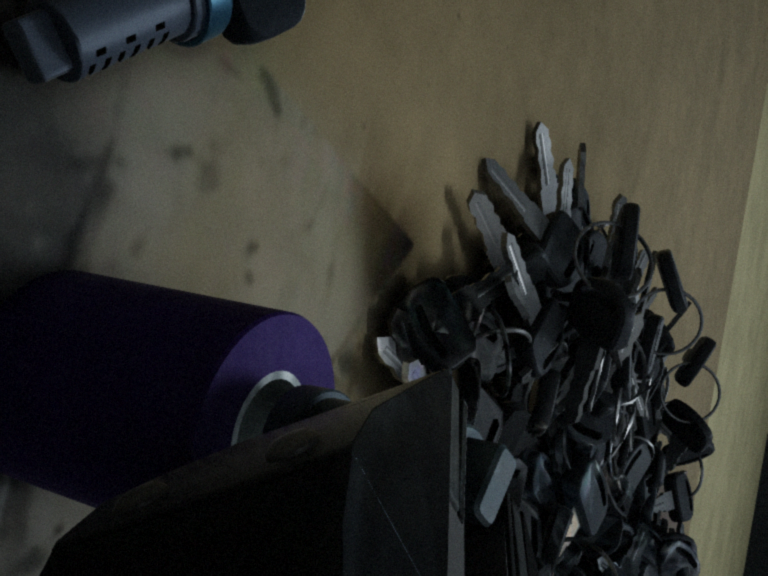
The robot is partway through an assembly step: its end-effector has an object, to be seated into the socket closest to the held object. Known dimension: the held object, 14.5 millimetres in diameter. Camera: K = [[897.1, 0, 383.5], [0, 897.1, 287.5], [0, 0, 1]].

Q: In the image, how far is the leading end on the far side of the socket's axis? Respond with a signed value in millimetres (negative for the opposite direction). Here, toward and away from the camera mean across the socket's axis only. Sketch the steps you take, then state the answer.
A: Leading end at (297, 438), socket at (270, 433)
Gap along the axis ≈ 6.5 mm
Pushed straight in, it lands at (258, 427)
Its miss has a component of 12.9 px nearer to the camera
Scale that way ≈ 3.95 px/mm
Offset = 12.9 / 3.95 = 3.3 mm
Final answer: -3.3
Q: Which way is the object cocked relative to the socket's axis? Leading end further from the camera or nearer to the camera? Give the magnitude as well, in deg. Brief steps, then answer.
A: If it were straight, the object would be seen about 59° from end-on
It's seen about 48° from end-on
Its back end leans 59 - 48 = 11° nearer to the camera, so its leading end points further from the camera
Final answer: 11° further
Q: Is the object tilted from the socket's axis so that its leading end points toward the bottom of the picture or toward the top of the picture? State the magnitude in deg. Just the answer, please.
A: 1° down
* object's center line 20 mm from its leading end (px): (419, 467)
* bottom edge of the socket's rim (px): (254, 487)
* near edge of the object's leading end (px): (261, 428)
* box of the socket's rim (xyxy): [236, 379, 301, 487]
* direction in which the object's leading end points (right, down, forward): [-0.79, -0.07, 0.61]
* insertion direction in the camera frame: [-0.87, -0.15, 0.46]
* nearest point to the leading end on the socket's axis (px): (309, 443)
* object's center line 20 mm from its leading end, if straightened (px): (432, 475)
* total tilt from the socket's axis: 11°
